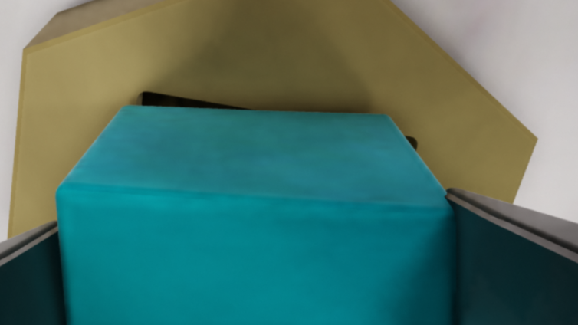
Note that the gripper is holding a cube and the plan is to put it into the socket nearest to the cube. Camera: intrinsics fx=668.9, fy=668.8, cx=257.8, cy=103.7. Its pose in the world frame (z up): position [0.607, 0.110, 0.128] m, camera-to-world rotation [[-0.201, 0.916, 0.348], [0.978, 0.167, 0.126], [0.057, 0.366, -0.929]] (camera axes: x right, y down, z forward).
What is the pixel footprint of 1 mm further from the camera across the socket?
4.8

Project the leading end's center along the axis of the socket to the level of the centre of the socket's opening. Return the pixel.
(255,206)

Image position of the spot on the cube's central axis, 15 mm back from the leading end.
(260,263)

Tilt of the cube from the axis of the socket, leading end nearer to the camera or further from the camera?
Further

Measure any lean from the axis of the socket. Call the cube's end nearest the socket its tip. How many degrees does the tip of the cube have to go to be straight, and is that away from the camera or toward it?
7°, toward the camera

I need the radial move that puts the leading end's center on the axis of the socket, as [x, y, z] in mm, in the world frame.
[4.1, 2.1, 0.0]

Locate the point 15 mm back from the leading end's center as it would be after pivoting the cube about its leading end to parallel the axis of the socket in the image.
(262,274)

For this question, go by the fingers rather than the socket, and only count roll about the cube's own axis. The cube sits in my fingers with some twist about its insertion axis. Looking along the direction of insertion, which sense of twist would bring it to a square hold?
Counterclockwise

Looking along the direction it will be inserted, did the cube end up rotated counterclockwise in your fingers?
No

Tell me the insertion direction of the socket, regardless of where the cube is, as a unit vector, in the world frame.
[0.00, 0.00, -1.00]

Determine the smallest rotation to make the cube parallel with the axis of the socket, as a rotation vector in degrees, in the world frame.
[-2, 7, 0]

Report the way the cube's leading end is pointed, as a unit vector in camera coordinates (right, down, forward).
[-0.04, -0.25, 0.97]

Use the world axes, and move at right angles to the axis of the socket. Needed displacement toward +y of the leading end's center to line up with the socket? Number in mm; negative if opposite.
2.1

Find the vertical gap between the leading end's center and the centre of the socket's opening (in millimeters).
4.8

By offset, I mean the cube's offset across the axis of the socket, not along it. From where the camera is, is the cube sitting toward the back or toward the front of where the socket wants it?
front

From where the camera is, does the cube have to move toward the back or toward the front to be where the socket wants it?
back

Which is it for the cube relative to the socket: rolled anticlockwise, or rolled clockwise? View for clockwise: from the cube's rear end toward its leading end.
Anticlockwise

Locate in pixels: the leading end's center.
(256,220)

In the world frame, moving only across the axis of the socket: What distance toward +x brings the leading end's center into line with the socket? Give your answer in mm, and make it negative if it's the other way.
4.1

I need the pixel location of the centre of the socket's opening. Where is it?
(262,228)

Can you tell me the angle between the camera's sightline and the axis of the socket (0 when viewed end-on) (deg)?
32
